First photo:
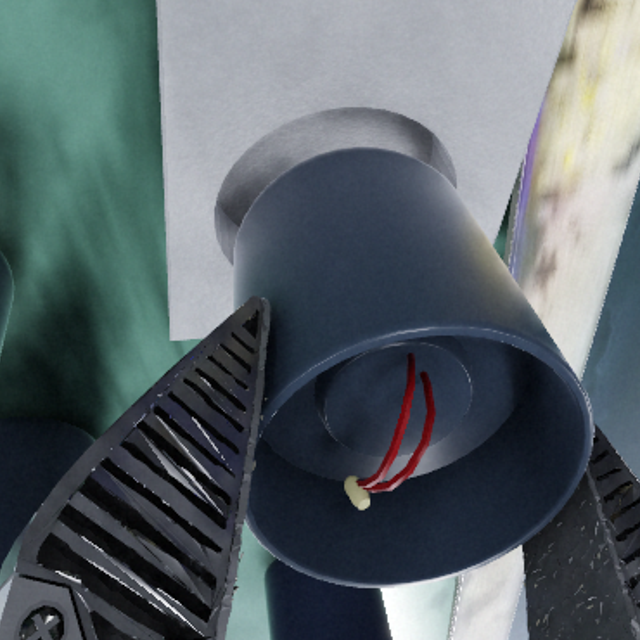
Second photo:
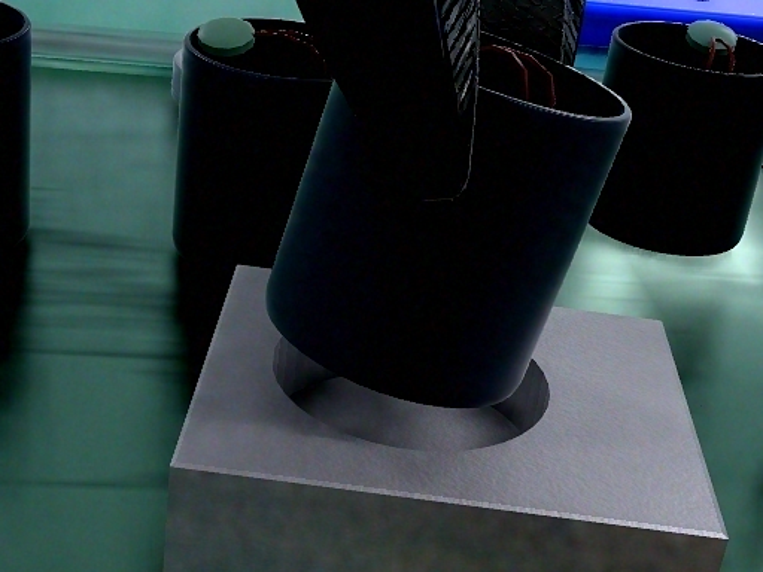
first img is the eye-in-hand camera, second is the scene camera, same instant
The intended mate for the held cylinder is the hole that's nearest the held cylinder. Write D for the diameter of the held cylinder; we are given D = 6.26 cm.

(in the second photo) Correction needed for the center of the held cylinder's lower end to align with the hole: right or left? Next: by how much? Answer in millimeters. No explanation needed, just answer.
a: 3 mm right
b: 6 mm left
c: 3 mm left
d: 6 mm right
d
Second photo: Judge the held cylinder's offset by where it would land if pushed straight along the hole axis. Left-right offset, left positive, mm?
6 mm
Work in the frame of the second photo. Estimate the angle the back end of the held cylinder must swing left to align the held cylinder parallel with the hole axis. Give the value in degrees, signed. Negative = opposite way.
11
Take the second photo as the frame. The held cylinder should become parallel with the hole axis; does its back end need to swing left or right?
Left
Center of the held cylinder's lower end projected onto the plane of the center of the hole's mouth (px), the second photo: [386, 374]
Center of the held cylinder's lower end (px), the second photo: [391, 339]
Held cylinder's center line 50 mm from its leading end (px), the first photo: [395, 391]
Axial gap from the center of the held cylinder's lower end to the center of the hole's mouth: 9 mm
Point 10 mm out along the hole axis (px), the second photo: [417, 335]
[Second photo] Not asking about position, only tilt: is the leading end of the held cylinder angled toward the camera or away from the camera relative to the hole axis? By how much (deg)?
Toward, 5 deg
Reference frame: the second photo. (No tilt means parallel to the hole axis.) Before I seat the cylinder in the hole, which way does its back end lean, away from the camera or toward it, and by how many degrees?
Away from the camera, by 5 degrees.
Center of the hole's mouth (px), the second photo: [411, 371]
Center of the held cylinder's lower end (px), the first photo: [353, 251]
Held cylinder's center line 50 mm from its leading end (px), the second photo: [464, 142]
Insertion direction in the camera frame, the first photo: [-0.18, -0.59, 0.79]
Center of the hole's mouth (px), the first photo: [338, 211]
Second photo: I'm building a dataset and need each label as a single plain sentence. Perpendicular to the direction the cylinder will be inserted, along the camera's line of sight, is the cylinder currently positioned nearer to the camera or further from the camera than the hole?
It is positioned nearer to the camera.
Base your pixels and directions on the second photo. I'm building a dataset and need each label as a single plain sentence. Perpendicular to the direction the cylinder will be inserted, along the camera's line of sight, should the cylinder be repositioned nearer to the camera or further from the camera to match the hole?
It should be repositioned further from the camera.
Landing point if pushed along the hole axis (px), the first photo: [345, 227]
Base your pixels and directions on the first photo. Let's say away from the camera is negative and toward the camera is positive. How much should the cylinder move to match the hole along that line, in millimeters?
+6 mm
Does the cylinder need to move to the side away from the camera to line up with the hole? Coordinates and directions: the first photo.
No
